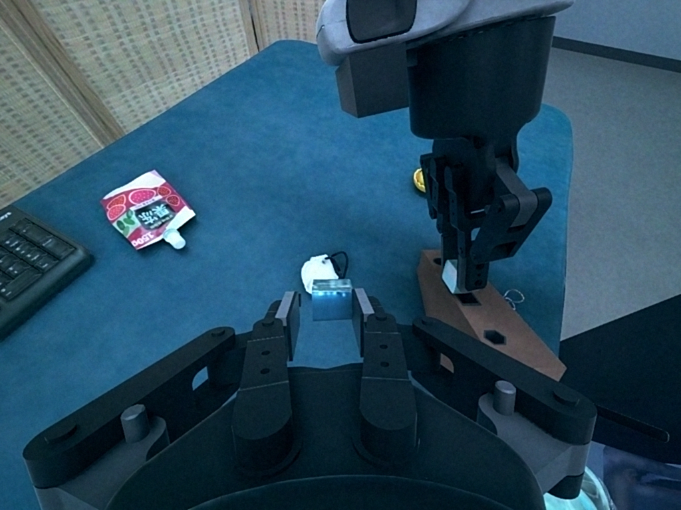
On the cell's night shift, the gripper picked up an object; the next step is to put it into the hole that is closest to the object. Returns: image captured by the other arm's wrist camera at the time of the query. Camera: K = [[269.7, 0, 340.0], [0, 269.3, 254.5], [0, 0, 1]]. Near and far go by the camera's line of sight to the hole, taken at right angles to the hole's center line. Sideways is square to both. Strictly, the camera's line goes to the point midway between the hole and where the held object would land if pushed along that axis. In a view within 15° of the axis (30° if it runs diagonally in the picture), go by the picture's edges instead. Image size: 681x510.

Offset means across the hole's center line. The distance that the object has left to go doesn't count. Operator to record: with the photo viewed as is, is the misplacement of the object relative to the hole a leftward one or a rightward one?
Leftward

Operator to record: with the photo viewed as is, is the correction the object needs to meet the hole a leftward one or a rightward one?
Rightward
